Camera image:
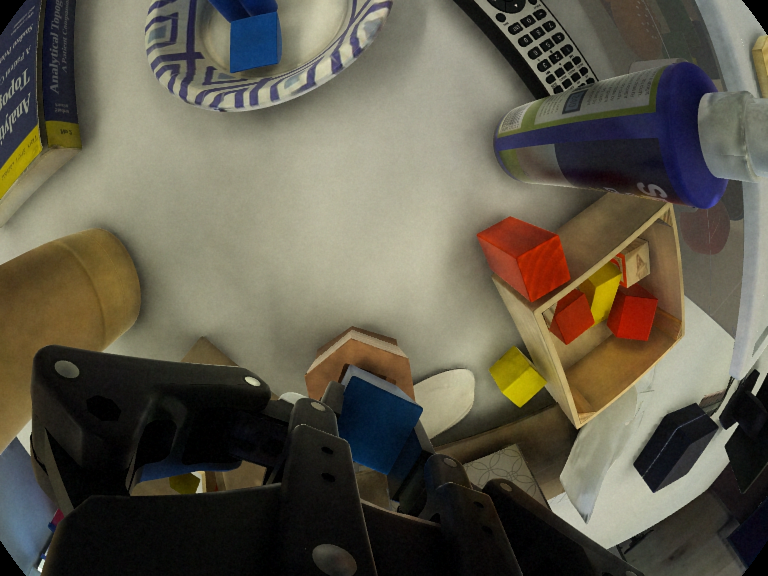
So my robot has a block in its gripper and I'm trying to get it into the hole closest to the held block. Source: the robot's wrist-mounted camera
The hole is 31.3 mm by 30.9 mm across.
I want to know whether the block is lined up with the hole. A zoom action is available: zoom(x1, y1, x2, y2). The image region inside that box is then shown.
zoom(280, 320, 450, 490)
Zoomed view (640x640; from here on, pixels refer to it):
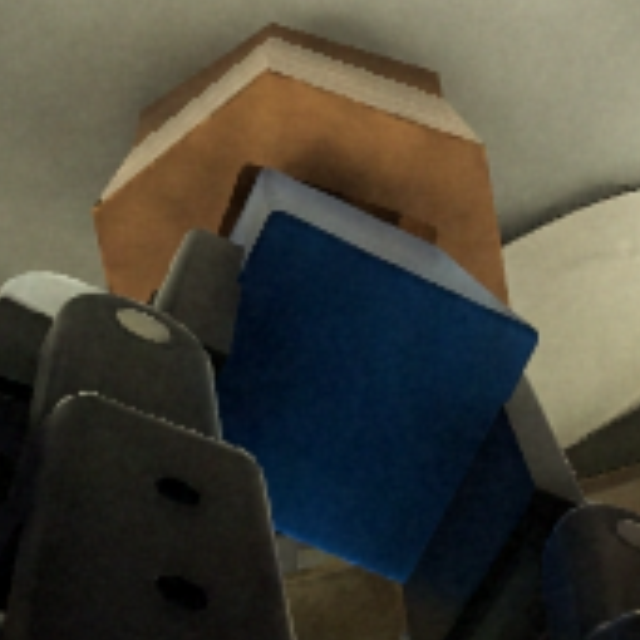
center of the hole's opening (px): (307, 290)
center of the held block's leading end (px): (310, 297)
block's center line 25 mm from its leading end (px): (321, 331)
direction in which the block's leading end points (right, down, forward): [-0.12, 0.18, 0.98]
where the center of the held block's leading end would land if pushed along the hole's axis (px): (310, 292)
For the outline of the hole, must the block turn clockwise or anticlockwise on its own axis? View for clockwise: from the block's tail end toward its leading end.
anticlockwise
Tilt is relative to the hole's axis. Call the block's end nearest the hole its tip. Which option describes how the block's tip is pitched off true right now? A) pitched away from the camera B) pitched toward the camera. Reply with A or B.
A
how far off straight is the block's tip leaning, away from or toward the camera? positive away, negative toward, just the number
+8.2°
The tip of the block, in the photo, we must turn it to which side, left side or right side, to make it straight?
right
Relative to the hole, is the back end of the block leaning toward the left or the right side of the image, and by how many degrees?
Toward the right side, 2.5 degrees
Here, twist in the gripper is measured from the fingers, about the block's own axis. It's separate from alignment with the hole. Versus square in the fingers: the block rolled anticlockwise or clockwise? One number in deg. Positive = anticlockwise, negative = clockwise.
-0.2
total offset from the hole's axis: 0.5 mm
